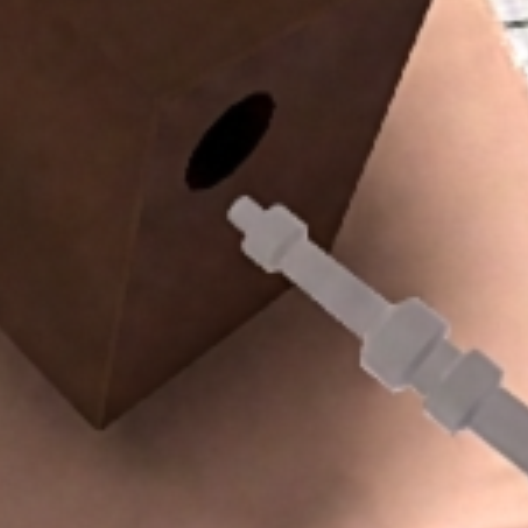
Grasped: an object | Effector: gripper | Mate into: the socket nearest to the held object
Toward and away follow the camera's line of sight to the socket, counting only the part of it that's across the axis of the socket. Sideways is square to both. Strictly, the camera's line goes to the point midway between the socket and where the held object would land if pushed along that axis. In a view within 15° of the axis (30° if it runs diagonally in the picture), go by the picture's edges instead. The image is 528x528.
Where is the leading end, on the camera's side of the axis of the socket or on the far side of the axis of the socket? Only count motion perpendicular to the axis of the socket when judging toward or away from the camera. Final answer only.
Camera's side
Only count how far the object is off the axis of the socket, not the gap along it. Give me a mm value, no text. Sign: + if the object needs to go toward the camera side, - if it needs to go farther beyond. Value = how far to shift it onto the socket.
-6.1
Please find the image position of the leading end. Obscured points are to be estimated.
(237, 207)
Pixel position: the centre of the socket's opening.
(230, 142)
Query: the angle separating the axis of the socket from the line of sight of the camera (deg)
67
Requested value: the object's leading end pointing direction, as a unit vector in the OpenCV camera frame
[-0.76, -0.55, 0.35]
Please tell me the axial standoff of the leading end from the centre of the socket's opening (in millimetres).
6.4
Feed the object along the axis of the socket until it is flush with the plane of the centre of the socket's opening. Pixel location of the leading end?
(178, 154)
